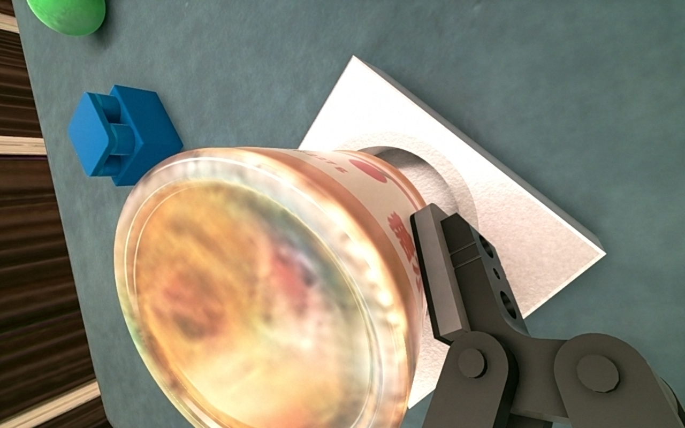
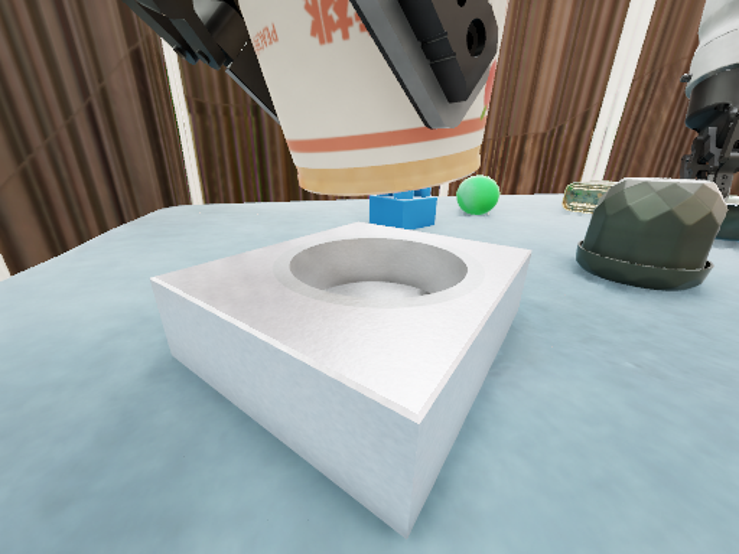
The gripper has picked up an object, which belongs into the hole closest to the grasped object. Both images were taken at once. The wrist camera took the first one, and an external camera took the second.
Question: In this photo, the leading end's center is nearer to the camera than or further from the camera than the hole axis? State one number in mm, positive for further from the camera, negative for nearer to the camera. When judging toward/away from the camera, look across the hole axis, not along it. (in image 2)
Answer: -4.9

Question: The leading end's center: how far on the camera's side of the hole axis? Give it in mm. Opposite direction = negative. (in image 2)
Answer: 4.9

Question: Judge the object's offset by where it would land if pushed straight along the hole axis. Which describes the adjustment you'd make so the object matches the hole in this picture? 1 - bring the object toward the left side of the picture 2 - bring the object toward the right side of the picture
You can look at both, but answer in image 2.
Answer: 1

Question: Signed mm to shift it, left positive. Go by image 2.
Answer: 2.9 mm

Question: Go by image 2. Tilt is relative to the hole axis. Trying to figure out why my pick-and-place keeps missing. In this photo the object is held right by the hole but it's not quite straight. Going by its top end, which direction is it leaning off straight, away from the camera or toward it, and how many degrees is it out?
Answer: Toward the camera, 7°
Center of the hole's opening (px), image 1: (378, 228)
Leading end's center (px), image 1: (346, 239)
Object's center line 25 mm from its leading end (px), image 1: (317, 262)
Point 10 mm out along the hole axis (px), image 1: (369, 231)
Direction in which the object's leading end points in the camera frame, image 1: [0.42, -0.26, 0.87]
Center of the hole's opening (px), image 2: (378, 260)
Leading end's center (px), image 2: (387, 172)
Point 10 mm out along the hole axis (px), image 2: (378, 240)
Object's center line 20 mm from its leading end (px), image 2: (382, 119)
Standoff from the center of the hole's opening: 40.8 mm
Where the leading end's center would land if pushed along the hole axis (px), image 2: (383, 263)
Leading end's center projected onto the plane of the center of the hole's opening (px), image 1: (387, 224)

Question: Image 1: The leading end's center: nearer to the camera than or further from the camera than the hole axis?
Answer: Nearer

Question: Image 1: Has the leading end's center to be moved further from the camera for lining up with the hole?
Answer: Yes
